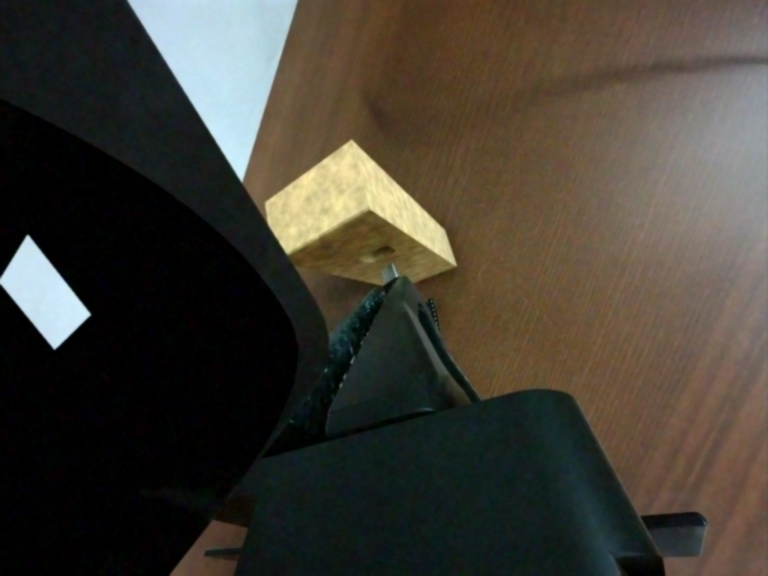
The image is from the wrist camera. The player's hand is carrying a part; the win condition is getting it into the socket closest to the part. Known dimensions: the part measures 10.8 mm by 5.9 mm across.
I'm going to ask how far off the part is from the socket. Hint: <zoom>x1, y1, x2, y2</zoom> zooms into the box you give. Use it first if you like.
<zoom>320, 220, 420, 320</zoom>
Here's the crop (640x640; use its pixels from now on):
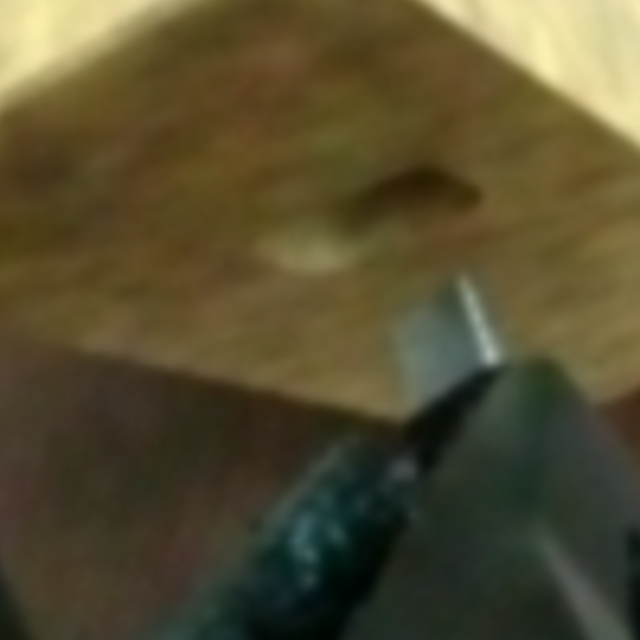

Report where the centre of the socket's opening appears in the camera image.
[368, 223]

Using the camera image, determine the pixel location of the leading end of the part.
[431, 301]

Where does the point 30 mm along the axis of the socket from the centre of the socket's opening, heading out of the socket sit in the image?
[472, 622]

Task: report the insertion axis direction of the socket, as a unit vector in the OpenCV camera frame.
[-0.24, -0.94, 0.25]

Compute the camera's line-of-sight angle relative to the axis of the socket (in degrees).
68

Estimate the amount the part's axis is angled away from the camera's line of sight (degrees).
69

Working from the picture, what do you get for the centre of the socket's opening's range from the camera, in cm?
12.7 cm

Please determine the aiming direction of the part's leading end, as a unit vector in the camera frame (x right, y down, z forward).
[-0.32, -0.90, 0.30]

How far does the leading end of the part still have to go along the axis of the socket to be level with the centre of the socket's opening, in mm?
7.2 mm

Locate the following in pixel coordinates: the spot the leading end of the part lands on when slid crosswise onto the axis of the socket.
[392, 314]

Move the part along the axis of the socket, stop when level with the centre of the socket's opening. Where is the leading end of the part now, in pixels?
[406, 210]

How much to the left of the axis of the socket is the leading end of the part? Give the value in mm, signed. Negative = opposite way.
-2.9

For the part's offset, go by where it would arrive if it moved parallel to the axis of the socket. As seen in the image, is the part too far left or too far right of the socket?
Too far right

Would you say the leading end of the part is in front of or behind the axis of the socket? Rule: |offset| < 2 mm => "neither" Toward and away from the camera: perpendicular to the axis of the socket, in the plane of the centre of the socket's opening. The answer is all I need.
neither

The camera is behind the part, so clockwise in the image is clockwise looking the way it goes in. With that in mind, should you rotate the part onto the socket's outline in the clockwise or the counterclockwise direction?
Rotate it in the clockwise direction.

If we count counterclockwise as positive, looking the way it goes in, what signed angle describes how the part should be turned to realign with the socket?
-15°

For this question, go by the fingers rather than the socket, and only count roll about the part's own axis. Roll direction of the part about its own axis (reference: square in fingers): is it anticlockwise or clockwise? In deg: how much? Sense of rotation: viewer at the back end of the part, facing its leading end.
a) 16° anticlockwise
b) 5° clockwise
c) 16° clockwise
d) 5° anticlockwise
a

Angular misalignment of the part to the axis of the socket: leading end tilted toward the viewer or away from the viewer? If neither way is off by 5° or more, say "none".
none

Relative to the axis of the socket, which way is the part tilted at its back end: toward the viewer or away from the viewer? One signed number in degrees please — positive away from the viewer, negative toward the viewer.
-3
